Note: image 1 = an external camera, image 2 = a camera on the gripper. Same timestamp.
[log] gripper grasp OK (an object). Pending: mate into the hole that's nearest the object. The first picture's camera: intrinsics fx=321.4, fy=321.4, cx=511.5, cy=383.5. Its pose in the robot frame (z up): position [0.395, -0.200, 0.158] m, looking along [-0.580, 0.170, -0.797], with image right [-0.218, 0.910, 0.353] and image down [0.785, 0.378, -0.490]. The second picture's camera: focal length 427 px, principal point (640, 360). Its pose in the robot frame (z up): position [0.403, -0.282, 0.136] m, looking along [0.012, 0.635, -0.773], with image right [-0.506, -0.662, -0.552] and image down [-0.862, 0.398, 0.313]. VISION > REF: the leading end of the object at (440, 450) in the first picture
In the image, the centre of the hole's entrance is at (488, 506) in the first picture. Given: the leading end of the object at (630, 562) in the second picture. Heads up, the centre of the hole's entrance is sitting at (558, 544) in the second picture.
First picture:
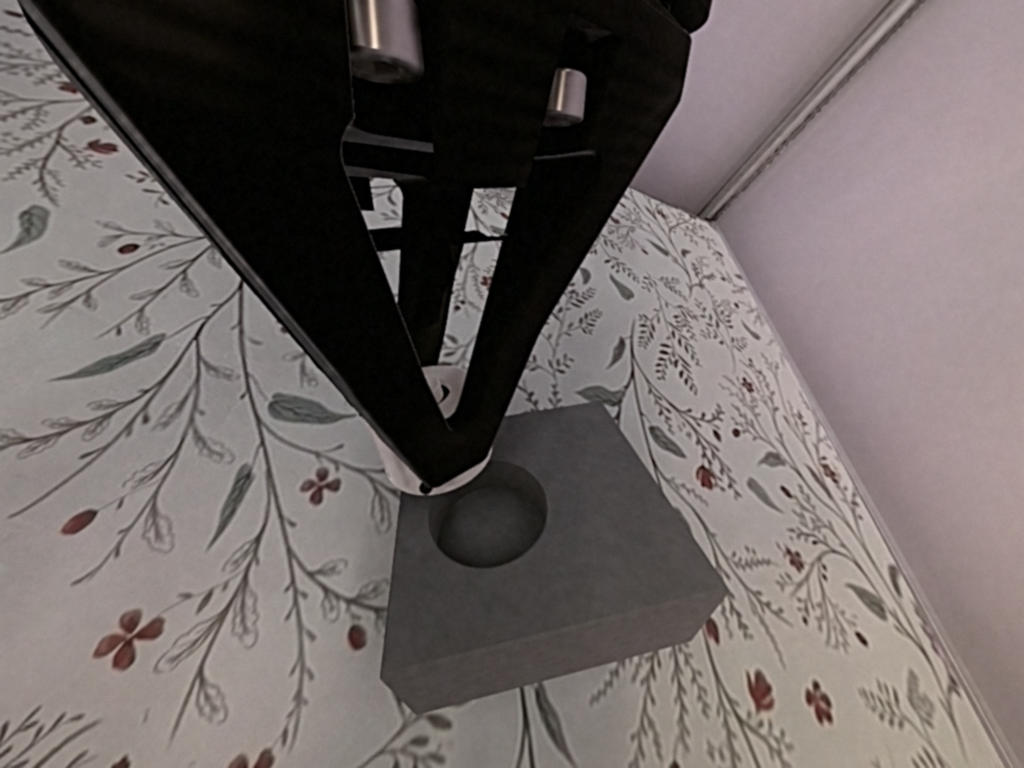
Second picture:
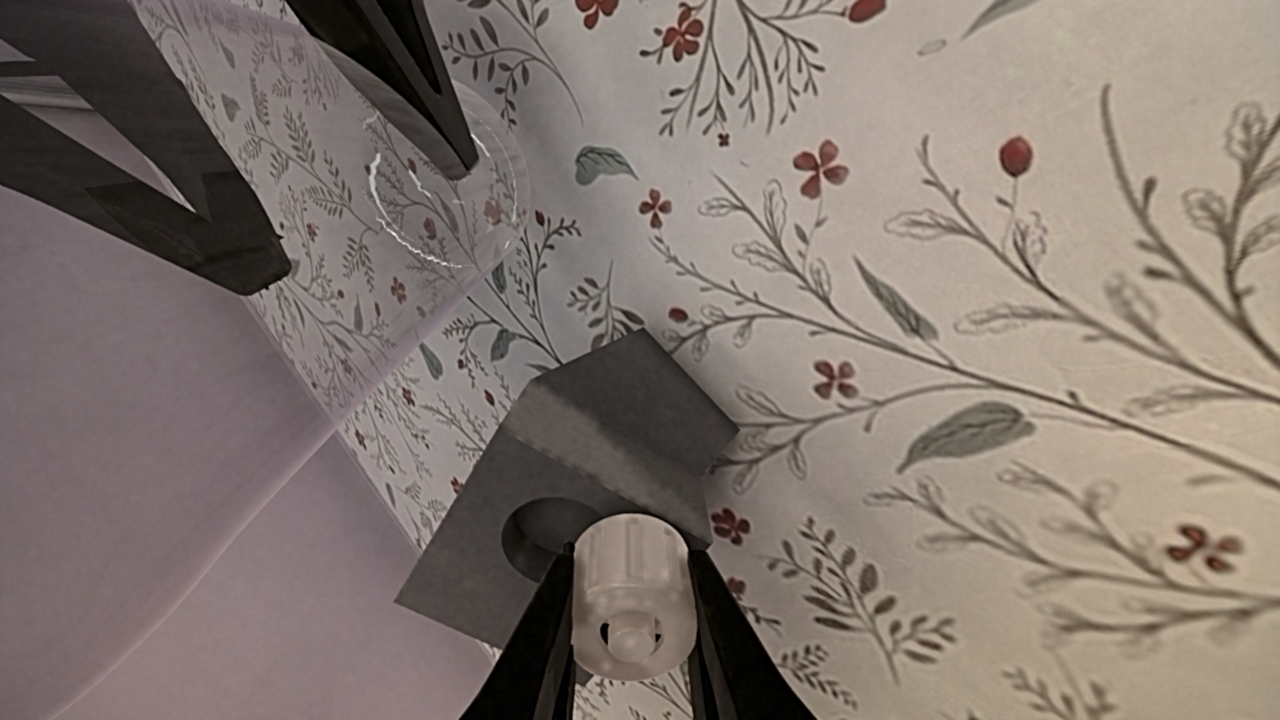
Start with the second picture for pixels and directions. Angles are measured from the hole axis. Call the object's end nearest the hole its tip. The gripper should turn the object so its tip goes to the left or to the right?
So the tip goes to the right.
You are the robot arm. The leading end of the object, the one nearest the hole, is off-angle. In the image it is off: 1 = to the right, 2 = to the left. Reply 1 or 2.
2
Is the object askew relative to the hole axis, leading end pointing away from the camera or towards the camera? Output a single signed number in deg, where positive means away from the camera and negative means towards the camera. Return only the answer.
1.7
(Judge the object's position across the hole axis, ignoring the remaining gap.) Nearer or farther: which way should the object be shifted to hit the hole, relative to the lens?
Farther
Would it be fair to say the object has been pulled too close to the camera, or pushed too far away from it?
pulled
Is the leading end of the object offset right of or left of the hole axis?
right
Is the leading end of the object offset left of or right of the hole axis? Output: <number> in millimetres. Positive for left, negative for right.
-18.1
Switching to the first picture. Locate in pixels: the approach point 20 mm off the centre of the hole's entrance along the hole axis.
(479, 449)
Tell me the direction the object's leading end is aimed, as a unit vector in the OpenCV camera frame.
[0.10, 0.83, 0.55]
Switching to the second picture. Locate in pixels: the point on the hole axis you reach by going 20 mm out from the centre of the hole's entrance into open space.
(539, 615)
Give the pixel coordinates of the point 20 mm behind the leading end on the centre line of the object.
(631, 641)
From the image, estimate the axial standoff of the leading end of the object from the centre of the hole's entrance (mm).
6.1 mm
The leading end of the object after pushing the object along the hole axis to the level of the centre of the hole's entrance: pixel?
(631, 543)
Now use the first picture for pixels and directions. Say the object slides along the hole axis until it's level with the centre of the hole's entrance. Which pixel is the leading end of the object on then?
(444, 465)
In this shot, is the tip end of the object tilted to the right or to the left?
It's tilted to the right.
